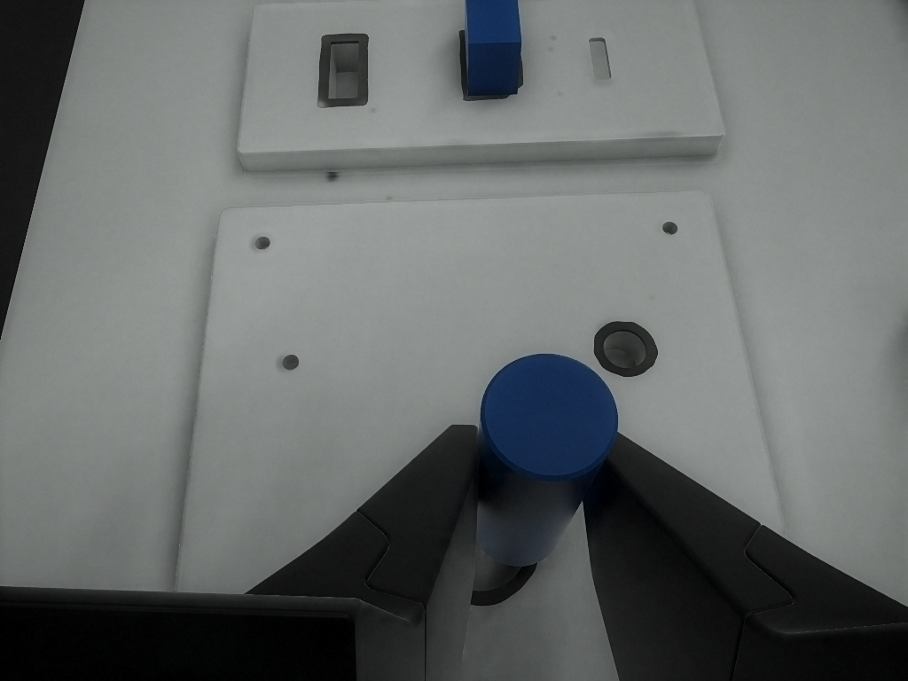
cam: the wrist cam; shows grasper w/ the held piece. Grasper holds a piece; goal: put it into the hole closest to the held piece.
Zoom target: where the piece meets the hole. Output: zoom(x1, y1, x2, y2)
zoom(370, 410, 640, 680)
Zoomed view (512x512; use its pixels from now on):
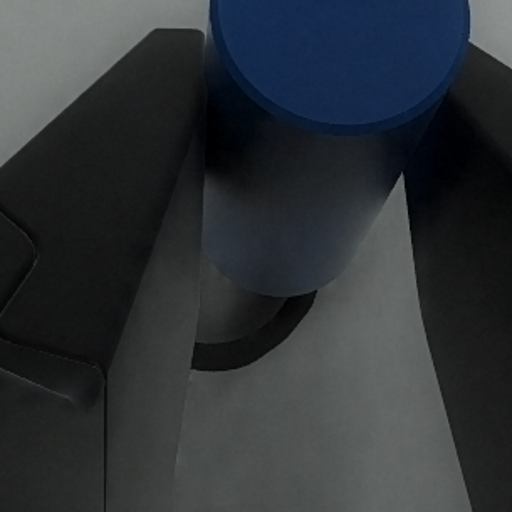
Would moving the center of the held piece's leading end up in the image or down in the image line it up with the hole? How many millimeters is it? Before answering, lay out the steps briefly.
Lower end at (278, 208), hole at (209, 251)
Gap along the axis ≈ 7.5 mm
Pushed straight in, it lands at (273, 225)
Its miss has a component of 25.7 px up in the image
Scale that way ≈ 10.45 px/mm
Offset = 25.7 / 10.45 = 2.5 mm
Answer: 2.5 mm down
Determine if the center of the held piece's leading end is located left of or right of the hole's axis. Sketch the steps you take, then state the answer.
Lower end at (278, 208), hole at (209, 251)
Gap along the axis ≈ 7.5 mm
Pushed straight in, it lands at (273, 225)
Its miss has a component of 65.0 px right
Scale that way ≈ 10.31 px/mm
Offset = 65.0 / 10.31 = 6.3 mm
Answer: right
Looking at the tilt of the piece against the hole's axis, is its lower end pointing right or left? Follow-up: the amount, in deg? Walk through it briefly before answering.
Lower end at (278, 208)
30 mm back along its center line: (308, 106)
If it were straight, that would be at (303, 119)
The difference has a component of 5.6 px right
At about 13.56 px/mm, that's 5.6 / 13.56 = 0.4 mm
Its upper end leans asin(0.4 / 30) = 1° that way, so its lower end points left
Answer: 1° left
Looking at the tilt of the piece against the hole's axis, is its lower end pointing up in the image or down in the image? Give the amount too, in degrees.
2° down
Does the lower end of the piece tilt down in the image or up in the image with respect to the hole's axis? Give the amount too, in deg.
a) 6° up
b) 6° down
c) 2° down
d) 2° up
c
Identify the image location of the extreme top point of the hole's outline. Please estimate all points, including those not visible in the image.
(208, 162)
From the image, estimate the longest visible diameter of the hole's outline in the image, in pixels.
181
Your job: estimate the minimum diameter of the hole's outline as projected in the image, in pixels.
175
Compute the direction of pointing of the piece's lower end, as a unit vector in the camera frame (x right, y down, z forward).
[0.00, 0.46, 0.89]
